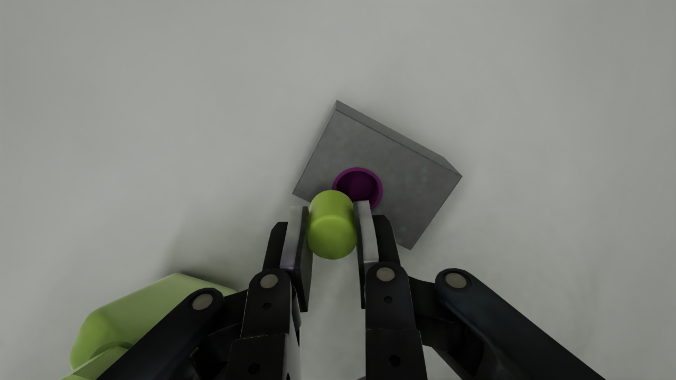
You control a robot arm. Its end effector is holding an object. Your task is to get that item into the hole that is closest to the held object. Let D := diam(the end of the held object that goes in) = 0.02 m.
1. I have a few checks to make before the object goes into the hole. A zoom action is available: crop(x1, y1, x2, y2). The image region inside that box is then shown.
crop(260, 140, 410, 290)
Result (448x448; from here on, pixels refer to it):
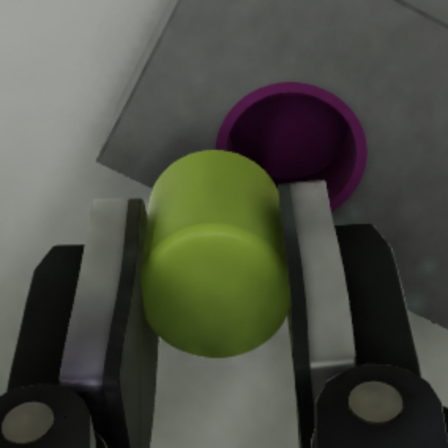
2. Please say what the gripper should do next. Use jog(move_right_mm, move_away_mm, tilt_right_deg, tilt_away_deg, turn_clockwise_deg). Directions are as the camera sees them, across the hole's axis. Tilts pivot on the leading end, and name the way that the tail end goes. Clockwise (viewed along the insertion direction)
jog(11.9, -0.8, 0, -1, 0)
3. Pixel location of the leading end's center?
(215, 210)
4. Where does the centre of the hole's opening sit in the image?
(291, 154)
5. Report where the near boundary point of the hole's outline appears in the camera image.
(291, 91)
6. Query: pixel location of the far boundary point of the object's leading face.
(217, 269)
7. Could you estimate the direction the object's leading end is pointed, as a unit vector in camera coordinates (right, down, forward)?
[0.01, -0.38, 0.92]
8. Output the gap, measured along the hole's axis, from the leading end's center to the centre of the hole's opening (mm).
19.9 mm
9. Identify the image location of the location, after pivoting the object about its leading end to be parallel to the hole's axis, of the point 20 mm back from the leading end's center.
(210, 276)
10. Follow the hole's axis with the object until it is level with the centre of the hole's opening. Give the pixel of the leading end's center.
(219, 159)
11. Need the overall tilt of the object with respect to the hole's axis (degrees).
1°
